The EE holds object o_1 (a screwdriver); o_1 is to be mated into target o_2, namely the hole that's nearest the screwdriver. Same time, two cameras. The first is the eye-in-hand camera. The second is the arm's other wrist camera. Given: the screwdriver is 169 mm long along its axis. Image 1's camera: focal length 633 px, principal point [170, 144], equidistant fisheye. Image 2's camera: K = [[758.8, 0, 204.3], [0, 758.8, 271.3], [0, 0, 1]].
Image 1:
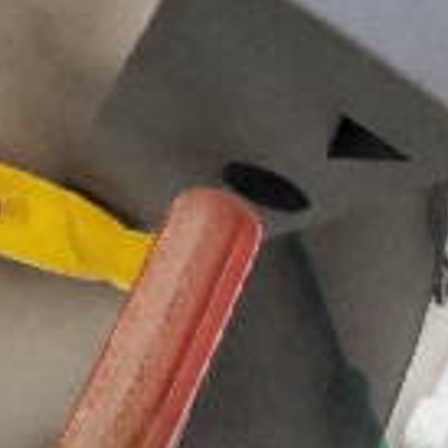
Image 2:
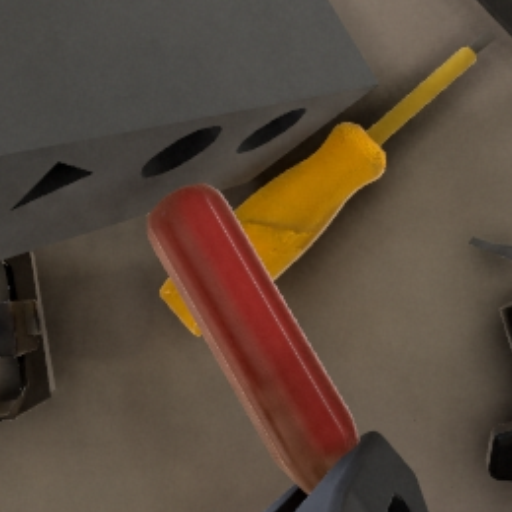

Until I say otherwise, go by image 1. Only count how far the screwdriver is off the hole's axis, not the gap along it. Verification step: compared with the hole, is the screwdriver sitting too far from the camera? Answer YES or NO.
NO

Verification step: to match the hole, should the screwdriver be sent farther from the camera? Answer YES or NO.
YES

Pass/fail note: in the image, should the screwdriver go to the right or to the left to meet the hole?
To the right

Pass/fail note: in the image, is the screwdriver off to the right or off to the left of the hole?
Off to the left

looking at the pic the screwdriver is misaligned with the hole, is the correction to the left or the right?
to the right
